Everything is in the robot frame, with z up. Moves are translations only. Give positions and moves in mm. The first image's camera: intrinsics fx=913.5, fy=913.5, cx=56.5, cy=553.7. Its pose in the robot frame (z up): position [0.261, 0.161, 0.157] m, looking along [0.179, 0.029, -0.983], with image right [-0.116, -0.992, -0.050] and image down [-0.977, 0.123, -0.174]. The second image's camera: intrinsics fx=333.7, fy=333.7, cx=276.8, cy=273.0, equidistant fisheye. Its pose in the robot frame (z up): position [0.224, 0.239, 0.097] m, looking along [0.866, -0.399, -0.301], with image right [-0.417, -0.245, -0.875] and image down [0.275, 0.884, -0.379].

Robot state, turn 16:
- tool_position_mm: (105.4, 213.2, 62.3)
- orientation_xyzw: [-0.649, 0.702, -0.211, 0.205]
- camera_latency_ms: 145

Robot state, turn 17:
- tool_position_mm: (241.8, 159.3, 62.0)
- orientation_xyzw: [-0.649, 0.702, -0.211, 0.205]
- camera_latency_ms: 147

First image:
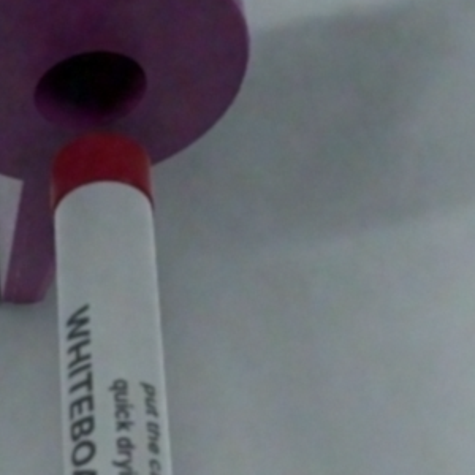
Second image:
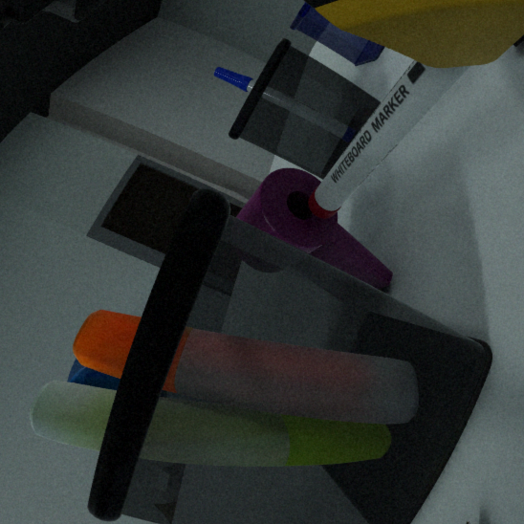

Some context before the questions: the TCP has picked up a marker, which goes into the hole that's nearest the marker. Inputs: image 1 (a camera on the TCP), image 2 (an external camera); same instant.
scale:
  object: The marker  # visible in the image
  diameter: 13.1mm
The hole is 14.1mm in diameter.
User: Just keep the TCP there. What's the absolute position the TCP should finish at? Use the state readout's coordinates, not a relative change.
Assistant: (241.8, 159.3, 62.0)

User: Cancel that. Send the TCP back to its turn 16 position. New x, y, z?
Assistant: (105.4, 213.2, 62.3)
